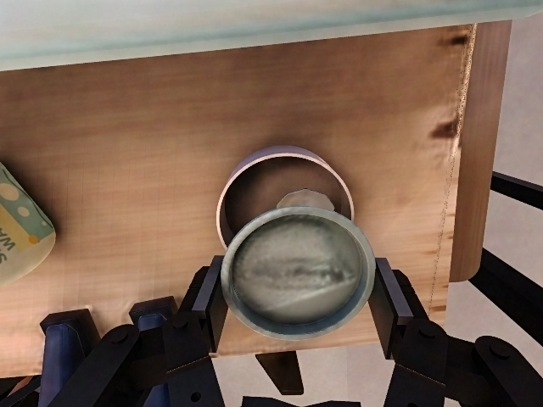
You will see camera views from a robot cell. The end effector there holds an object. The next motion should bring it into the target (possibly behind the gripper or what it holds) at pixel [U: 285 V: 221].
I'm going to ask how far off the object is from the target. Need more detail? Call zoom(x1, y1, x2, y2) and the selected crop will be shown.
zoom(150, 50, 460, 360)
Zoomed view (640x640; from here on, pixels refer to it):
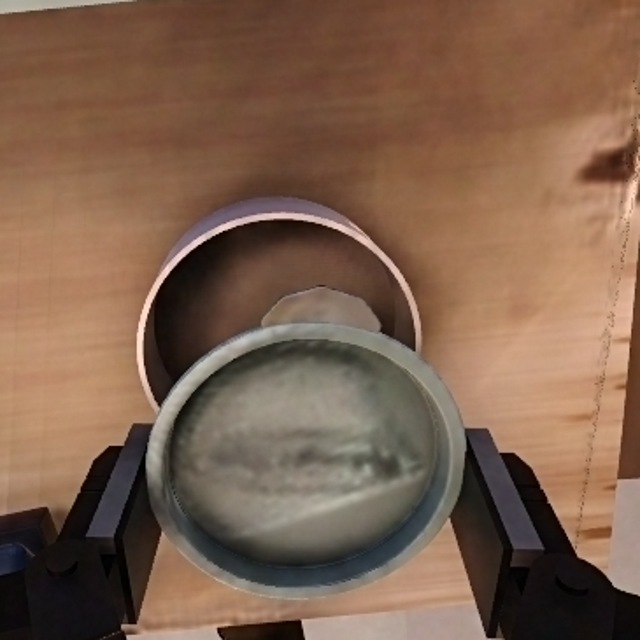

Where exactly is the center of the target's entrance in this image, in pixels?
[279, 354]

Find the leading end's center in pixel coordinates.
[302, 451]

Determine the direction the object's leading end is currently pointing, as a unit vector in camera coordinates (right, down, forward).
[-0.04, -0.34, 0.94]

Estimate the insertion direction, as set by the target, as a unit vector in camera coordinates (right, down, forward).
[-0.02, -0.32, 0.95]

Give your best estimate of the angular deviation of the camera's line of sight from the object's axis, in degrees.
33 degrees

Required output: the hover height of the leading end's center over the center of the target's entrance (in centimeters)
0.78 cm

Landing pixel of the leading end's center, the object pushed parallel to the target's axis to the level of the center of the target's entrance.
[299, 433]

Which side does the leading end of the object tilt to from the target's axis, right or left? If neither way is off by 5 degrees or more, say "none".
none

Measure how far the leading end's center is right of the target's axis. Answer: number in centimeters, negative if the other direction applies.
0.13

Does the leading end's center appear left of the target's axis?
No

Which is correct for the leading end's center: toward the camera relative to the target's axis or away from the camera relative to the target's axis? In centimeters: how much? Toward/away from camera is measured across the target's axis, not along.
Away, 2.01 cm

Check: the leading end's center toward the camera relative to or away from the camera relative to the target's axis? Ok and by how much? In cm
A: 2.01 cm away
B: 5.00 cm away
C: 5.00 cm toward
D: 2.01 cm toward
A
